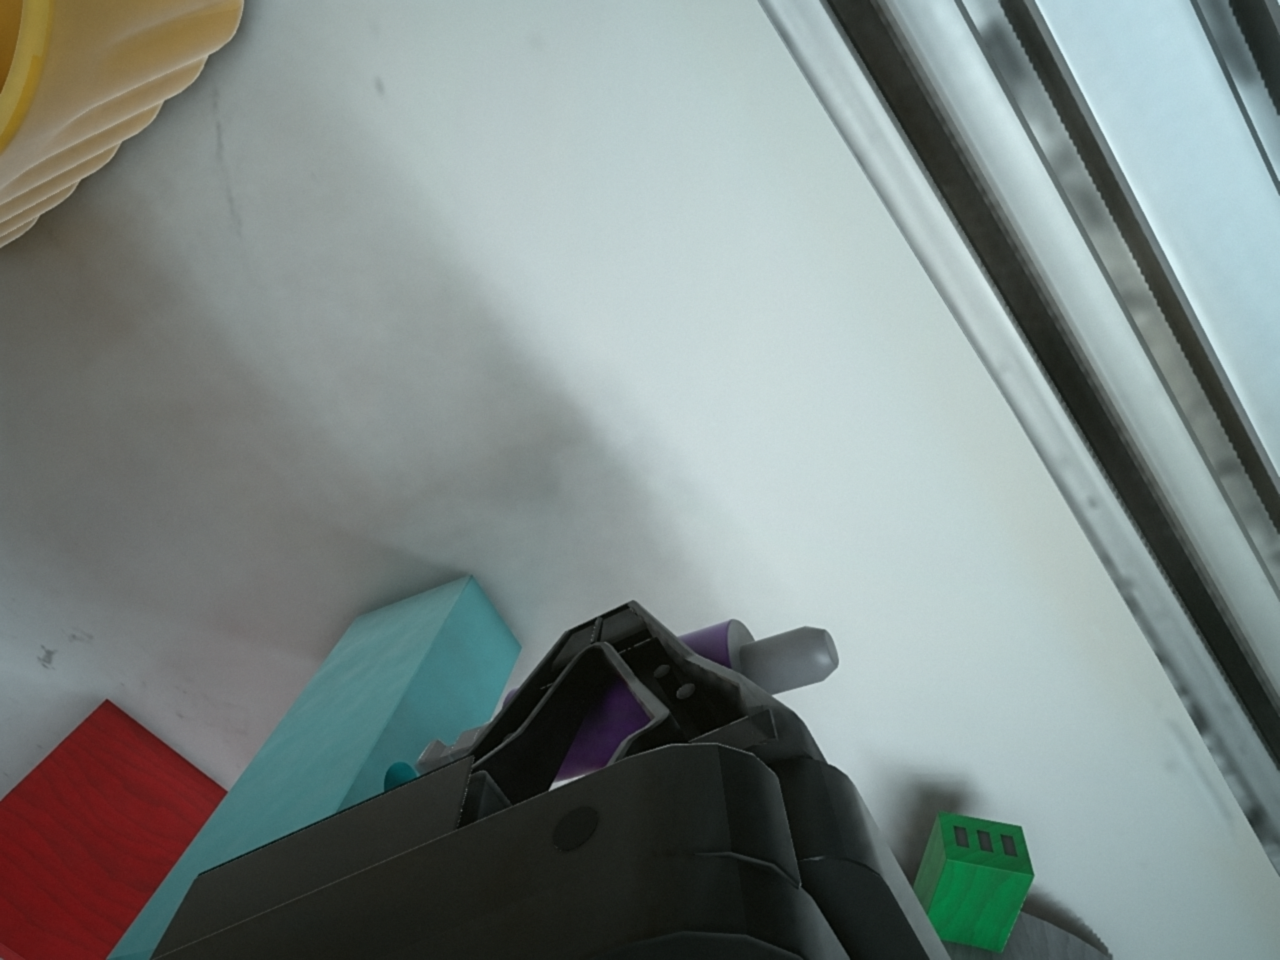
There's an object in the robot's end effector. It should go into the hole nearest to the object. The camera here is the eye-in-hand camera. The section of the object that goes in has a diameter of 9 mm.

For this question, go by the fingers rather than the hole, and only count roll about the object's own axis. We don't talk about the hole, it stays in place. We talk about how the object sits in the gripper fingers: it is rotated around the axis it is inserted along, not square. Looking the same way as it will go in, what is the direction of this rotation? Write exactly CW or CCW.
CW

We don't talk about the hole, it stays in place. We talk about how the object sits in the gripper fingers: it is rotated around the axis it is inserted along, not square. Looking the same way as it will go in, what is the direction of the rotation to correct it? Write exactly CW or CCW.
CCW

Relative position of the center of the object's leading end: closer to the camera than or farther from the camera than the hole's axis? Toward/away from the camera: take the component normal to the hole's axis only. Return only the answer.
Closer

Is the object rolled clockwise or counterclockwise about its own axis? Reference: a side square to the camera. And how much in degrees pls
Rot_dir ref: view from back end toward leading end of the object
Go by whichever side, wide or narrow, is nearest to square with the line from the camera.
31° counterclockwise

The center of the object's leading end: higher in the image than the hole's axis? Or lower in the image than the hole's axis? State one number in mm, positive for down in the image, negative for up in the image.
-3

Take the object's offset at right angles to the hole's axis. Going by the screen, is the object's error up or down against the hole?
The error is up on the screen.

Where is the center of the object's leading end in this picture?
(421, 767)

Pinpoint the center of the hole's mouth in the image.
(402, 788)

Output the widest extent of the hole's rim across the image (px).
55

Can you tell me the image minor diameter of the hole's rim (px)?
36

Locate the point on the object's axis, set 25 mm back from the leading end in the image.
(528, 736)

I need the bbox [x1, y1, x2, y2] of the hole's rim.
[383, 761, 420, 816]

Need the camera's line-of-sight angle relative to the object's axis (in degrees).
51

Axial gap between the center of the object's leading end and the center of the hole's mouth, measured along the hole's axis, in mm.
11 mm

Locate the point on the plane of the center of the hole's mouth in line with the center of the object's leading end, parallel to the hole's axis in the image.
(376, 779)
